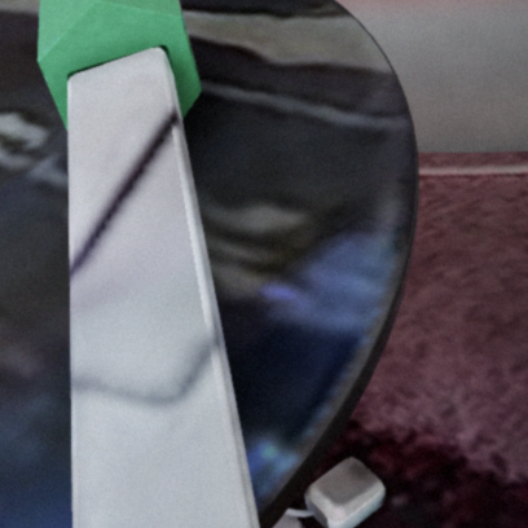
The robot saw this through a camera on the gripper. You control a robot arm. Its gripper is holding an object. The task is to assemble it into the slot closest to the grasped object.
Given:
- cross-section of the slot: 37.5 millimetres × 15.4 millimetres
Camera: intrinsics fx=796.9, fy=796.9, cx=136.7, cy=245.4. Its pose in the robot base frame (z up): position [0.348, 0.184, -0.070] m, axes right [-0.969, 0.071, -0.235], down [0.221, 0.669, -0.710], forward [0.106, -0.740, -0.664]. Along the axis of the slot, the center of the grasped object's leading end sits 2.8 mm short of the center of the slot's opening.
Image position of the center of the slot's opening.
[121, 76]

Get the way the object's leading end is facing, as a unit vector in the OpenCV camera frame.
[-0.07, -0.69, 0.72]

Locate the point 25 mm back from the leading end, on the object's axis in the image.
[123, 114]

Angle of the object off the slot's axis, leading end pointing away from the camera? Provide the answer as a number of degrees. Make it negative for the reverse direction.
-2

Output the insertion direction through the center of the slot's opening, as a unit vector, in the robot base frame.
[0.00, -1.00, 0.00]

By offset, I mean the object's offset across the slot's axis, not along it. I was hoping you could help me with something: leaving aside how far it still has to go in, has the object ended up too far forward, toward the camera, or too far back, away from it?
forward

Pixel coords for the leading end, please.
[119, 74]

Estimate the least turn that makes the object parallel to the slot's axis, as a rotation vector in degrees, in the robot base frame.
[2, 0, 1]

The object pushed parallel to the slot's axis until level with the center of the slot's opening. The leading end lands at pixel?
[119, 70]

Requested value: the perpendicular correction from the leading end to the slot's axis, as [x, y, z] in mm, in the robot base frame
[-0.1, 0.0, -2.7]

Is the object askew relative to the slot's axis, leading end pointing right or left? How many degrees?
0 degrees

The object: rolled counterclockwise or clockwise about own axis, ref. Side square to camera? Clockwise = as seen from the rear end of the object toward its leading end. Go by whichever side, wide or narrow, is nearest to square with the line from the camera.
counterclockwise

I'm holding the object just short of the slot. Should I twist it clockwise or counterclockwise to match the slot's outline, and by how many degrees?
Clockwise, 2 degrees.

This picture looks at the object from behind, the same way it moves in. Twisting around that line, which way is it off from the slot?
Counterclockwise.
